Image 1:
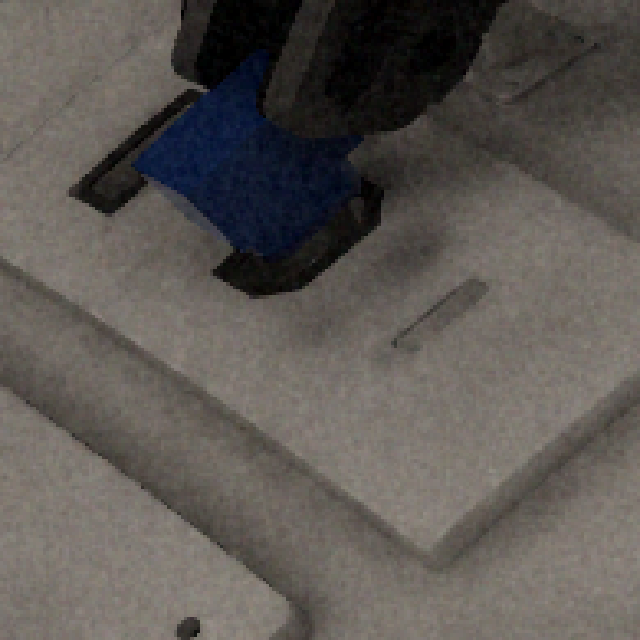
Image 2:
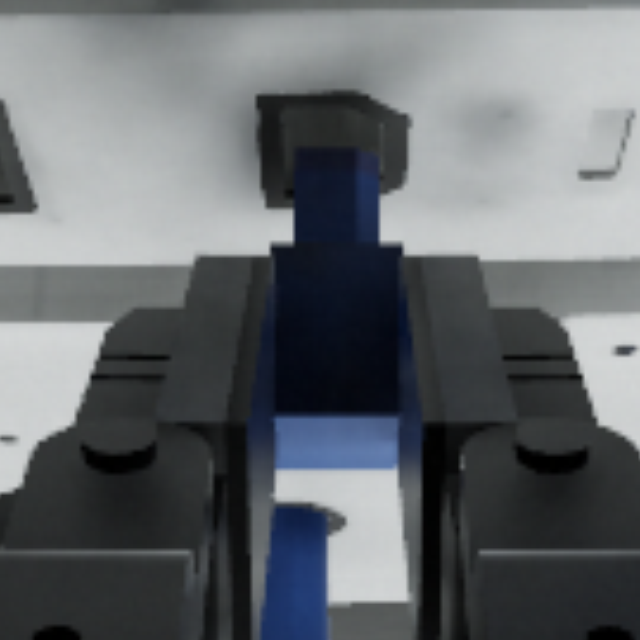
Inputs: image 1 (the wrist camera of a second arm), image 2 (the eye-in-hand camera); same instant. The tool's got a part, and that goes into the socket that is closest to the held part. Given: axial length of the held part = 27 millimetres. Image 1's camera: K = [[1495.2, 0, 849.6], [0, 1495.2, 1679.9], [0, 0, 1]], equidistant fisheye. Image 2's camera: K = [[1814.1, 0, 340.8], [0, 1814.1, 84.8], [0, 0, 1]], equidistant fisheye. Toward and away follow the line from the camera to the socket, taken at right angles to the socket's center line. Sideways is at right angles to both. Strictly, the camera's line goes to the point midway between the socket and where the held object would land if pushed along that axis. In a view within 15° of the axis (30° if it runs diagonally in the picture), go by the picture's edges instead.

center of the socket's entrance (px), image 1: [305, 236]
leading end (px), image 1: [307, 214]
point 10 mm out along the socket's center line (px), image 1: [282, 198]
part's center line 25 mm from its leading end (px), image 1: [226, 125]
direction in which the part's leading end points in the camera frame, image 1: [0.08, -0.38, 0.92]
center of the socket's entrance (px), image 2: [333, 154]
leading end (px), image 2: [336, 181]
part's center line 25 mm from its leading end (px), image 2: [336, 428]
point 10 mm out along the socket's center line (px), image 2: [334, 243]
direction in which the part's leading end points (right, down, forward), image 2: [0.00, -0.90, 0.43]
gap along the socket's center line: 4 mm
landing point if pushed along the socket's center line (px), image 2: [335, 145]
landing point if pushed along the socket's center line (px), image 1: [316, 229]
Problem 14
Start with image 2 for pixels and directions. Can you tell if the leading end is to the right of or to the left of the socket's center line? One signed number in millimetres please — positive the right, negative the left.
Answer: 0
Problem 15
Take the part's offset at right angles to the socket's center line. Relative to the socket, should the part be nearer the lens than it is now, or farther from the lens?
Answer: Farther
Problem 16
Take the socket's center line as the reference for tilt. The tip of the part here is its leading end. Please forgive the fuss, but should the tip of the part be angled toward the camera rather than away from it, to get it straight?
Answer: No
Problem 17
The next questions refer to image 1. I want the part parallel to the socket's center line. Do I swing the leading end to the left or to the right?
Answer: left
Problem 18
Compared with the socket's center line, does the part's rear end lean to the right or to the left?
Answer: left
